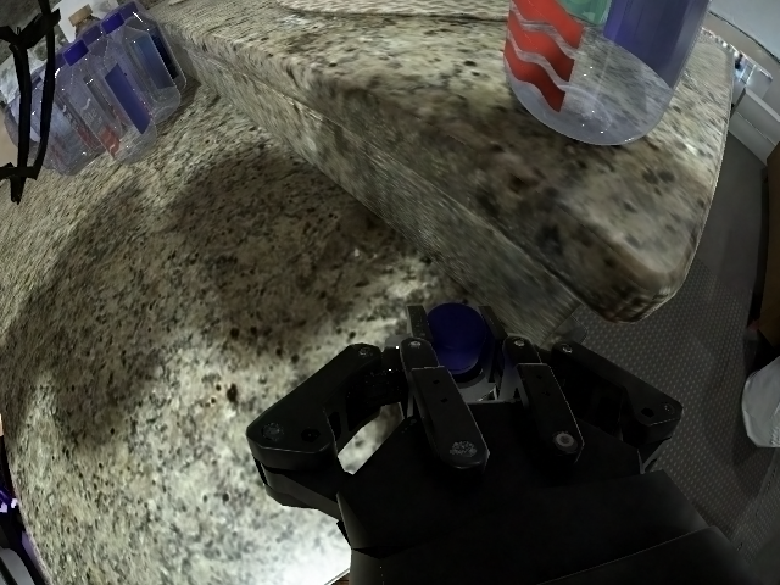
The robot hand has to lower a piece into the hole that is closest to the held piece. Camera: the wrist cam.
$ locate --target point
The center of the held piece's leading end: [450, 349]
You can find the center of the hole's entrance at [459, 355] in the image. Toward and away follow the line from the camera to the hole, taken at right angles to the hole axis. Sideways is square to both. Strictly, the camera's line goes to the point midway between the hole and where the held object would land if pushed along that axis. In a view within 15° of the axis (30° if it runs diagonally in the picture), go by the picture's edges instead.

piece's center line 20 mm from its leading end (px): [456, 323]
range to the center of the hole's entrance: 18.6 cm
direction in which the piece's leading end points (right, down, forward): [0.00, 0.70, 0.71]
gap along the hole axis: 17.8 mm
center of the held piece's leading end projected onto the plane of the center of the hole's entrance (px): [447, 358]
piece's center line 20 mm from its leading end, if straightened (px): [454, 336]
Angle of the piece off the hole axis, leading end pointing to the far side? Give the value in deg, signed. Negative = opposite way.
-19.0
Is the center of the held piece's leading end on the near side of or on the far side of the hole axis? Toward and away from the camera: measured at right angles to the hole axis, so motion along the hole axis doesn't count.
near side
